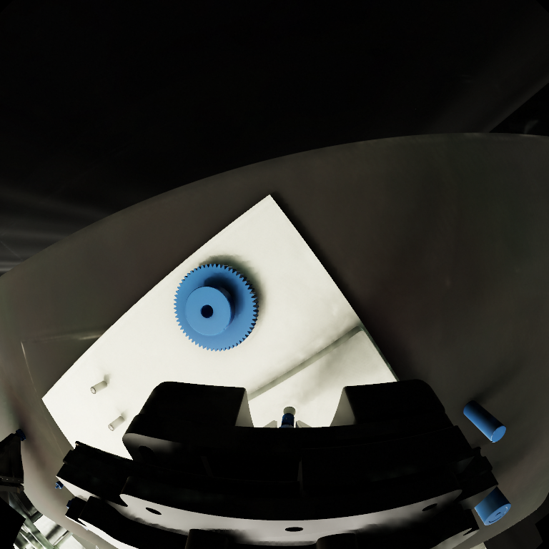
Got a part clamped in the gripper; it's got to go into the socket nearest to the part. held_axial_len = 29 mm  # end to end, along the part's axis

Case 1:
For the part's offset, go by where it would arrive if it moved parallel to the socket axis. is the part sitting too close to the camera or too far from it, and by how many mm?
too close to the camera, 2.3 mm
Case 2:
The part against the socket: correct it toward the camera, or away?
away
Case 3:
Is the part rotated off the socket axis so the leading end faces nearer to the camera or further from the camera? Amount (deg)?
5 degrees further
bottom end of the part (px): (288, 417)
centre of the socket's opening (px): (289, 411)
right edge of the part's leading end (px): (294, 418)
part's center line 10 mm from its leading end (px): (287, 424)
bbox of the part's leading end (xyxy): [282, 412, 294, 422]
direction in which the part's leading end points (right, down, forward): [0.10, 0.05, 0.99]
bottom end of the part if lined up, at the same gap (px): (288, 420)
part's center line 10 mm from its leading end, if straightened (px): (287, 425)
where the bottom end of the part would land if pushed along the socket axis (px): (289, 409)
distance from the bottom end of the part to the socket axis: 2.3 mm
